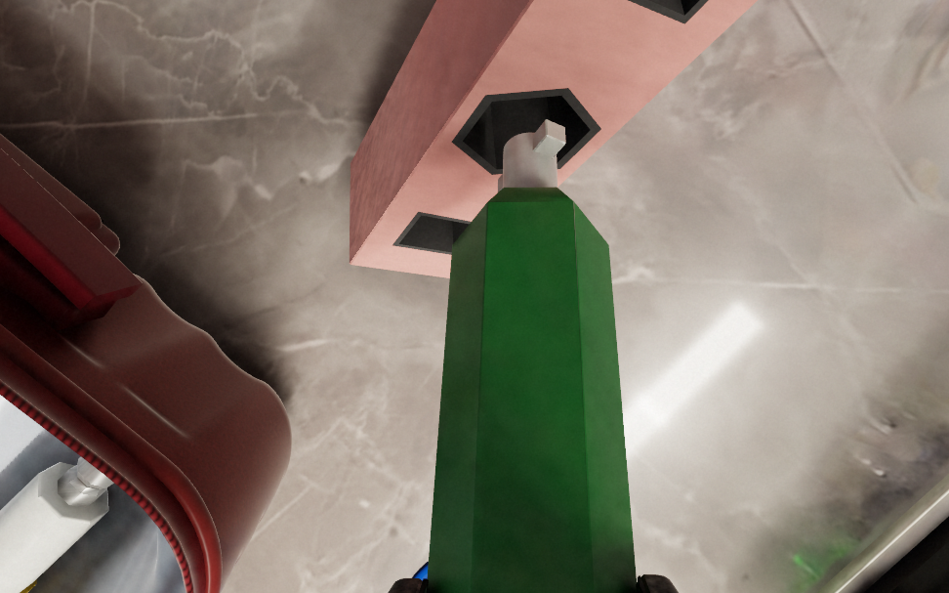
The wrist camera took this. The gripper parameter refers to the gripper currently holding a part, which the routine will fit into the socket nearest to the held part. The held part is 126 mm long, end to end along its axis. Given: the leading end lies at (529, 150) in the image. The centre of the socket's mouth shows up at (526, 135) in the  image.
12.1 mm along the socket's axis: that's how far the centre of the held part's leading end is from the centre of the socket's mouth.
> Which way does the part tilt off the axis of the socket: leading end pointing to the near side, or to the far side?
Far side
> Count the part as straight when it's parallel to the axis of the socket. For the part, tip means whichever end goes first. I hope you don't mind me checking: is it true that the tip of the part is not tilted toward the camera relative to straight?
Yes
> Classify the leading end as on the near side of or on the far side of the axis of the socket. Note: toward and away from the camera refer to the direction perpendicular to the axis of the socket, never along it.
Near side
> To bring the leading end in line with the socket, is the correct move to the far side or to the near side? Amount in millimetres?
Far side, 11 mm
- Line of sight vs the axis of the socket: 54 degrees
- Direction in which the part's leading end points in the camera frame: [0.02, -0.85, 0.52]
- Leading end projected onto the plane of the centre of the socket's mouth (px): (524, 108)
